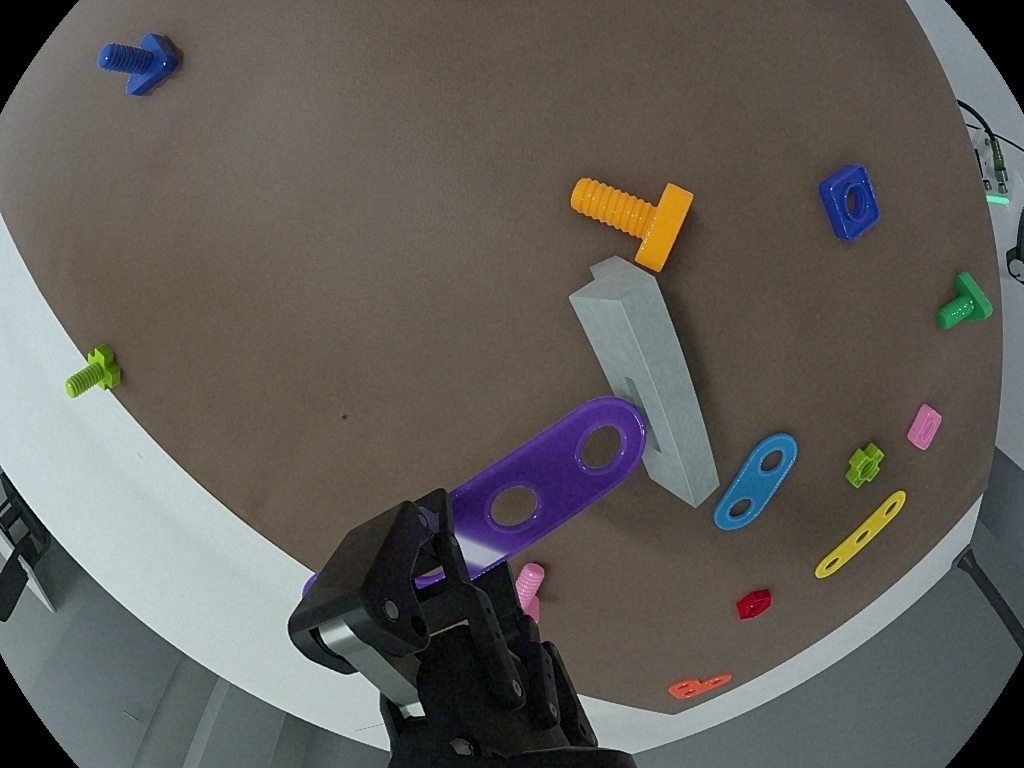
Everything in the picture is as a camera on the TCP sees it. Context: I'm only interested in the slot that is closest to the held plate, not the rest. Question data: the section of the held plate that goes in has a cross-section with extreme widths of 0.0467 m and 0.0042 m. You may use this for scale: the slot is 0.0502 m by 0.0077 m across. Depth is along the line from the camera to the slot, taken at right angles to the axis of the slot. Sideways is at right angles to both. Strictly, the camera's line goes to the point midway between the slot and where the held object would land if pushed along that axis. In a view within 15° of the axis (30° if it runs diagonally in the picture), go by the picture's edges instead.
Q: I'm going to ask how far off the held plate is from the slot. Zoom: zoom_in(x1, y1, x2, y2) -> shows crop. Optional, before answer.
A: zoom_in(380, 260, 710, 590)
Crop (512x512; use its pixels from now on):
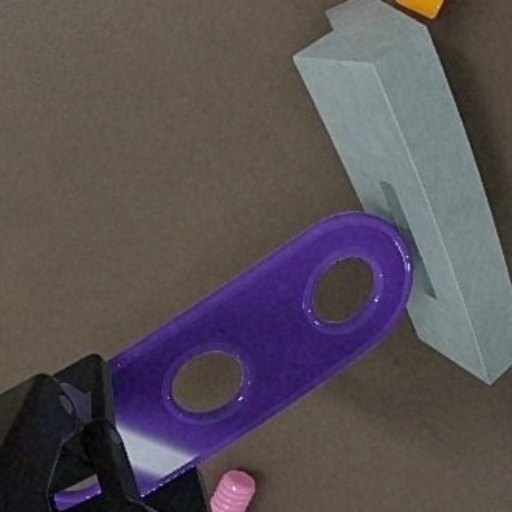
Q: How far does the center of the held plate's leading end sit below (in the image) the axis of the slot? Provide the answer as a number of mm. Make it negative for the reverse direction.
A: -0.2
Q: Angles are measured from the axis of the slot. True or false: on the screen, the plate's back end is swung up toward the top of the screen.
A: True
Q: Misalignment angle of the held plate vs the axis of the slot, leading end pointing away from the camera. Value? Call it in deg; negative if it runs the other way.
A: -3.5
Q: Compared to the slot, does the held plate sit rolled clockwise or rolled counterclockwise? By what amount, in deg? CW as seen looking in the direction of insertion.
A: 1.4° counterclockwise
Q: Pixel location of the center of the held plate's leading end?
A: (407, 244)
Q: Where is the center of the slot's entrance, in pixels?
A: (410, 243)
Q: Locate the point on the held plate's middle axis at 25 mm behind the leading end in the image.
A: (346, 288)
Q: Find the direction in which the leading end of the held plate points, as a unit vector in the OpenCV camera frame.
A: [0.84, -0.54, 0.10]
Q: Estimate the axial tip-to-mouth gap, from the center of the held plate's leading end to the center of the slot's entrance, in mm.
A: 1.0
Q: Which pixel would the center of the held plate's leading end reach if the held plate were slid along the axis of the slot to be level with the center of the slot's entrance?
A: (409, 242)
